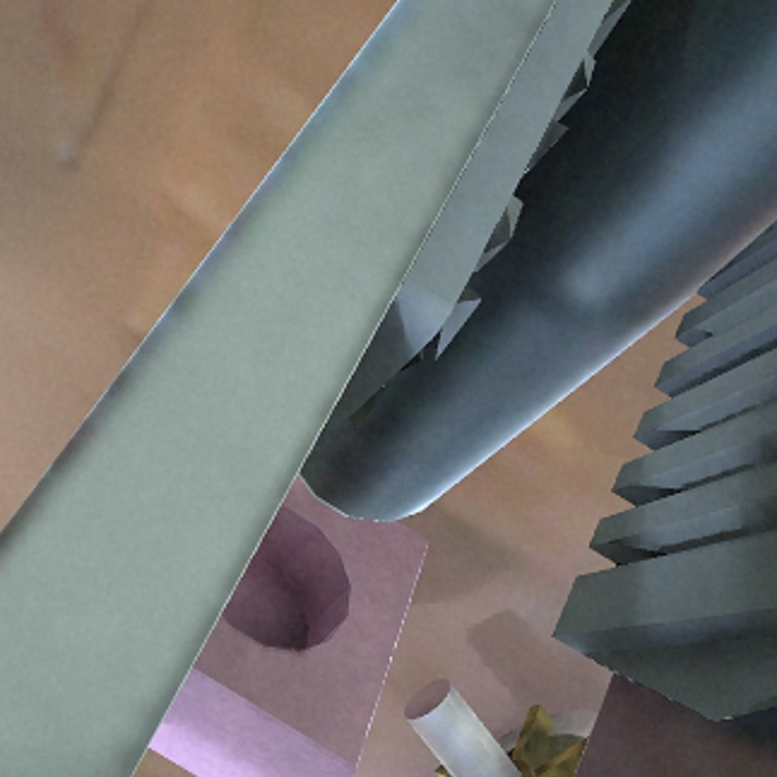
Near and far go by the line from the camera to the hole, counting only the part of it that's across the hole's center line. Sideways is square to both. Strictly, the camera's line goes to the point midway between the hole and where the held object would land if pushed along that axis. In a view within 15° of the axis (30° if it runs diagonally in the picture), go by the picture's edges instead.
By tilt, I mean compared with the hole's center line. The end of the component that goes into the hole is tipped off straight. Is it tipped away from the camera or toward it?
away
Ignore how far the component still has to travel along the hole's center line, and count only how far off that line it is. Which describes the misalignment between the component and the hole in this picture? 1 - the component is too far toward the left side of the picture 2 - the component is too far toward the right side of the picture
1
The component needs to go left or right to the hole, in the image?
Right
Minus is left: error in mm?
-2 mm
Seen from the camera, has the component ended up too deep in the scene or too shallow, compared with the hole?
Too shallow
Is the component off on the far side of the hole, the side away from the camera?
No
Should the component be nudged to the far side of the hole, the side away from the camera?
Yes
